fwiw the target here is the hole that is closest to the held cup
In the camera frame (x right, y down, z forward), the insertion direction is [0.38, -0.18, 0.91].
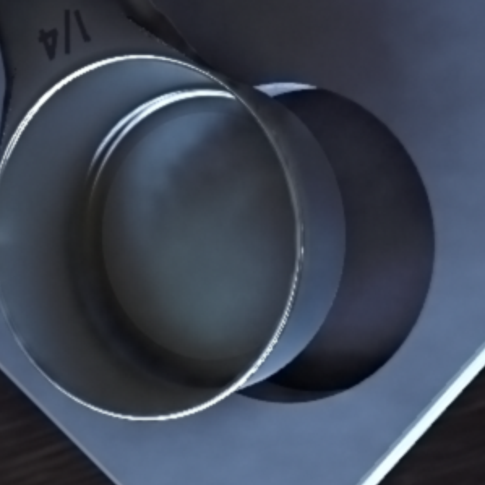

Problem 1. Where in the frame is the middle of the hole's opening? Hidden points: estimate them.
(280, 246)

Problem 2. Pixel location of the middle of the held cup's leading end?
(208, 237)

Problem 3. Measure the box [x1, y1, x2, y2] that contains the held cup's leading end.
[79, 81, 348, 388]

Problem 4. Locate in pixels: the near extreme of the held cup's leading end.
(348, 223)

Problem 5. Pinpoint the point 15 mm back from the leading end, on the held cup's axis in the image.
(166, 238)

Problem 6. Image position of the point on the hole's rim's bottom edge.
(294, 403)

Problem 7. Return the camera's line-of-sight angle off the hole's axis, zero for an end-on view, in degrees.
21

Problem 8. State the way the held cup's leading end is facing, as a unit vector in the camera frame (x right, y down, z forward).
[0.45, -0.15, 0.88]

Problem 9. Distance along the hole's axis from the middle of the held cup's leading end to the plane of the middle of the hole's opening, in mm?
10.3 mm

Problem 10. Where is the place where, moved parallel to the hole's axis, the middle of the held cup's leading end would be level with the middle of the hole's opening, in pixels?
(230, 235)

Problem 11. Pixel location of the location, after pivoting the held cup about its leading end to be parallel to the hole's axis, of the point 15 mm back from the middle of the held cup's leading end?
(172, 240)

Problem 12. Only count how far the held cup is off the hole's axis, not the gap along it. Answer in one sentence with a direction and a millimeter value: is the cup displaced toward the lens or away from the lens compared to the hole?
It is displaced 9.7 mm away from the lens.

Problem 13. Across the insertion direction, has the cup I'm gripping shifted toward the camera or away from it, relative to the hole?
It has shifted away from the camera.

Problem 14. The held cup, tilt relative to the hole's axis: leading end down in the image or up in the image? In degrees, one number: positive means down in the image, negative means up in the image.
2

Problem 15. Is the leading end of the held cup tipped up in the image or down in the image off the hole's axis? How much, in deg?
2 degrees down

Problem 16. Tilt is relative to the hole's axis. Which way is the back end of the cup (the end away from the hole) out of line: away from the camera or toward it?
Away from the camera
